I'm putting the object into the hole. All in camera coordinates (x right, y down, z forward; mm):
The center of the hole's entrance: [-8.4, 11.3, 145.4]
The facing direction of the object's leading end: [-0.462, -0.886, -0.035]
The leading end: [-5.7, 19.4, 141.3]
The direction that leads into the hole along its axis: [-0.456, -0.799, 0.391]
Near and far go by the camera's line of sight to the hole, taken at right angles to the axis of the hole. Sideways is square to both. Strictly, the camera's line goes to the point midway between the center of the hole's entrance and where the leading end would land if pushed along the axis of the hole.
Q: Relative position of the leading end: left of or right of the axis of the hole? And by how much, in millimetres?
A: 1.8 mm left

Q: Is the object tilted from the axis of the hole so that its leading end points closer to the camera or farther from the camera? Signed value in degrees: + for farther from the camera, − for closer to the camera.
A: -25

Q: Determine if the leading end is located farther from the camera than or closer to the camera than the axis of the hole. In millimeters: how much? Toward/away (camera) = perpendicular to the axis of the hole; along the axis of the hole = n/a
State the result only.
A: 0.3 mm closer

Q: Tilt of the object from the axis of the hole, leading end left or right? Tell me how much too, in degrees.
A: 0°
